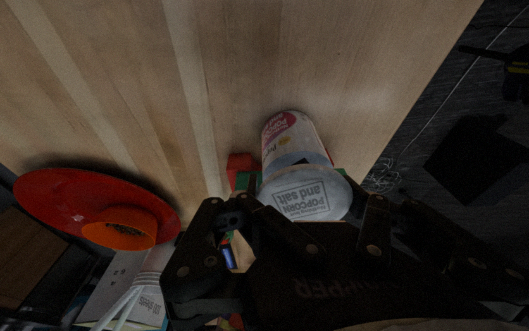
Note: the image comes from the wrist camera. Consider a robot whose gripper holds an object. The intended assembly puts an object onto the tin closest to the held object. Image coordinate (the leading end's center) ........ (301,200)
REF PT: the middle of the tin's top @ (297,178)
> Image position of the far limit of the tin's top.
(302,199)

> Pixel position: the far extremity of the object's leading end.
(307,225)

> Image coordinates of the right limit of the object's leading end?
(349,191)

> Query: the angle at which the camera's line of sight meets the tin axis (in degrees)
48°

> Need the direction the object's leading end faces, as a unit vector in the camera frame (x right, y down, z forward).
[0.00, -0.60, 0.80]

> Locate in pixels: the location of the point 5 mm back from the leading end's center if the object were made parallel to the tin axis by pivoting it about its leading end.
(302,205)

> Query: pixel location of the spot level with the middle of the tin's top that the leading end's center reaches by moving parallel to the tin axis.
(294,170)

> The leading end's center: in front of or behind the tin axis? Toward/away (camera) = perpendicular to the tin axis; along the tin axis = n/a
in front

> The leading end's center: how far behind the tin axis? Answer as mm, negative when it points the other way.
-13

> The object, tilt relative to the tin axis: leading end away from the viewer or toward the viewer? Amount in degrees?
away, 6°

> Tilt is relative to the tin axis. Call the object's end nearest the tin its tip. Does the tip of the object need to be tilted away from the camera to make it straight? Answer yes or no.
no
